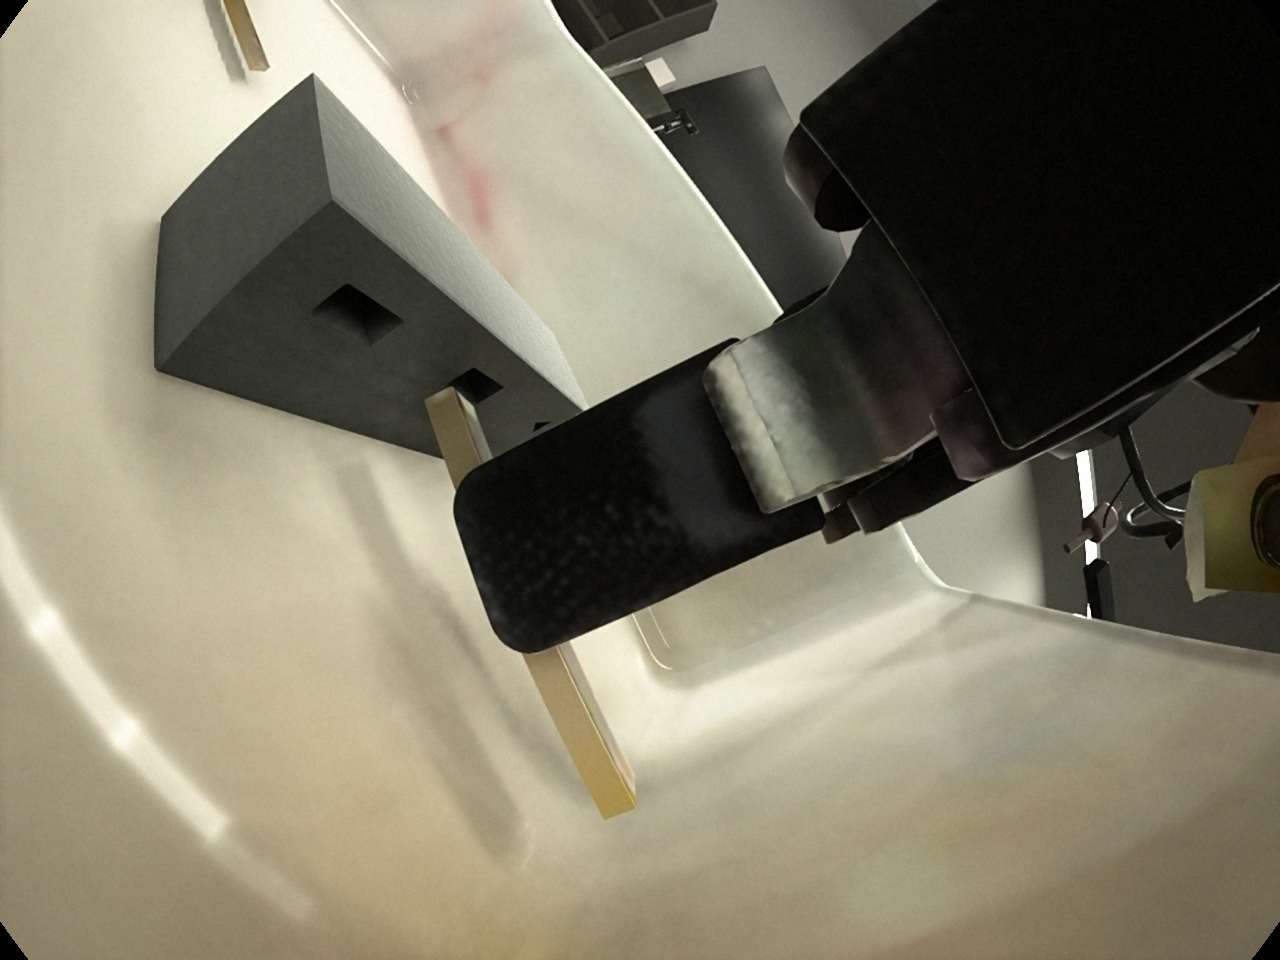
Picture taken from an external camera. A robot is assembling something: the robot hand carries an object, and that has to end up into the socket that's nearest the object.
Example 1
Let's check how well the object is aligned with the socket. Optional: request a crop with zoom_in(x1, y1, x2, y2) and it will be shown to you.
zoom_in(330, 300, 570, 540)
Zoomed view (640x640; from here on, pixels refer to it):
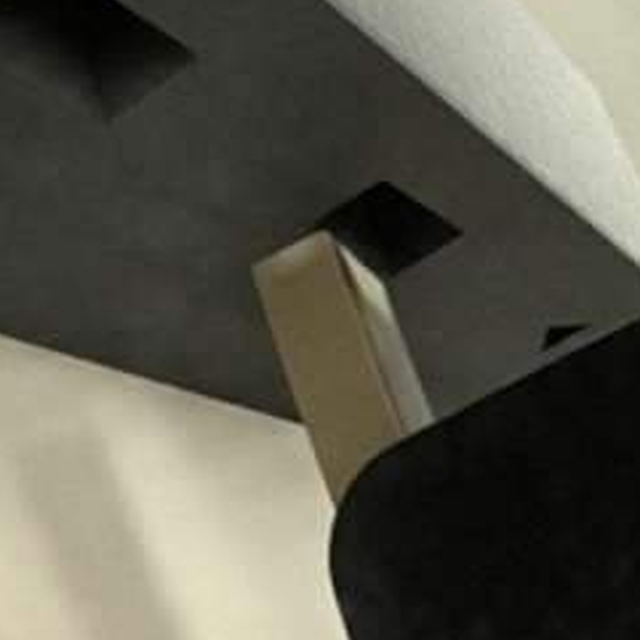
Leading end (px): [318, 269]
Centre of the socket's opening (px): [387, 231]
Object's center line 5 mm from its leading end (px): [348, 353]
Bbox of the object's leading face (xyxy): [247, 218, 382, 314]
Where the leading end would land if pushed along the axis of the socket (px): [301, 222]
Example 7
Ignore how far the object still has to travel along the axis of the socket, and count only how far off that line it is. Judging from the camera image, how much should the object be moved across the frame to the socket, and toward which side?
4 mm toward the right
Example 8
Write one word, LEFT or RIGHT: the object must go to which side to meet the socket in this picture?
RIGHT
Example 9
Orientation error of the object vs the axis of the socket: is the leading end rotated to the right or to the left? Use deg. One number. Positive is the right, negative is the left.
1
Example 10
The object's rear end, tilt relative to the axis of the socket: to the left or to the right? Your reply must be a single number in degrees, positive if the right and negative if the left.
-1
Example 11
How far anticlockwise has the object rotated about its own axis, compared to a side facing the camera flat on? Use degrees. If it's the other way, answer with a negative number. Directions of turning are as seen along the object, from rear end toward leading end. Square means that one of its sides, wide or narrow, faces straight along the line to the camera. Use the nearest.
12
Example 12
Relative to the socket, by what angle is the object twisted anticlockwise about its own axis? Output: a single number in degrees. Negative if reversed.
-11
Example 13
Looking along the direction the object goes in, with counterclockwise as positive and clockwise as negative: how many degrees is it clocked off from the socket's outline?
-11°
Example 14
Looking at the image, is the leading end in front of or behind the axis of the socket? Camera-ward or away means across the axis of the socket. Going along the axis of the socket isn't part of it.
In front
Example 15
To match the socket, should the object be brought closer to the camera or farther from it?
Farther
